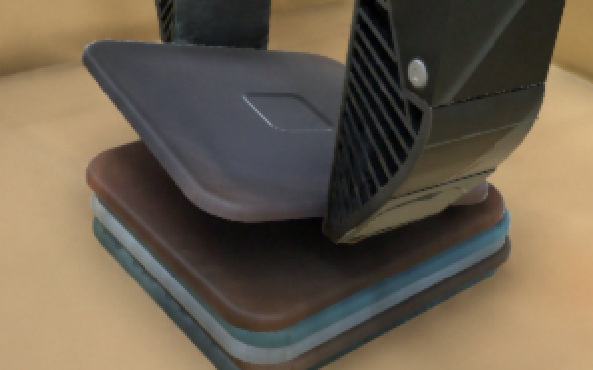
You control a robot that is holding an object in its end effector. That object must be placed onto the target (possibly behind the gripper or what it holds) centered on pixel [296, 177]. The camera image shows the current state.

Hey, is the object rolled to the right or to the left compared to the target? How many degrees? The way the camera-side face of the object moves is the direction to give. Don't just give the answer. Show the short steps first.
Across its bottom, its midline runs from (129, 123) to (406, 124)
Matched to the target, that would run from (137, 132) to (397, 117)
So it's rolled about 6° to the left
So: Left, 6°
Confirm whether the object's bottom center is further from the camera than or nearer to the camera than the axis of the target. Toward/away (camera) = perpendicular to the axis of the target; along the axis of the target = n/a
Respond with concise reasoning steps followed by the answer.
Bottom at (284, 123), target at (296, 177)
Gap along the axis ≈ 11.9 mm
Pushed straight on, it lands at (283, 168)
Its miss has a component of 8.3 px further from the camera
Scale that way ≈ 2.24 px/mm
Offset = 8.3 / 2.24 = 3.7 mm
So: Further
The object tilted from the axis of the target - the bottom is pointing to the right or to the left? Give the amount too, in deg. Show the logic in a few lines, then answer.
Bottom at (284, 123)
10 mm back along its center line: (296, 84)
If it were straight, that would be at (285, 84)
The difference has a component of 11.2 px to the right
At about 4.49 px/mm, that's 11.2 / 4.49 = 2.5 mm
Its top leans asin(2.5 / 10) = 14° that way, so its bottom points to the left
So: Left, 14°
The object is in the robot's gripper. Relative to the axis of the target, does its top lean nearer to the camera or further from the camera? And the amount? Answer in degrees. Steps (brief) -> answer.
If it were straight, the object would be seen about 62° from end-on
It's seen about 67° from end-on
Its top leans 67 - 62 = 5° further from the camera, so its bottom points nearer to the camera
So: Further, 5°
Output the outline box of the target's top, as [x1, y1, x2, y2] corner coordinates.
[70, 81, 522, 329]
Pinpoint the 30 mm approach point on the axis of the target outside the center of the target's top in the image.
(299, 58)
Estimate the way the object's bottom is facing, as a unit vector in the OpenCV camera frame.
[-0.31, 0.90, 0.31]
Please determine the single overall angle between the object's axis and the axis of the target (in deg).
15°
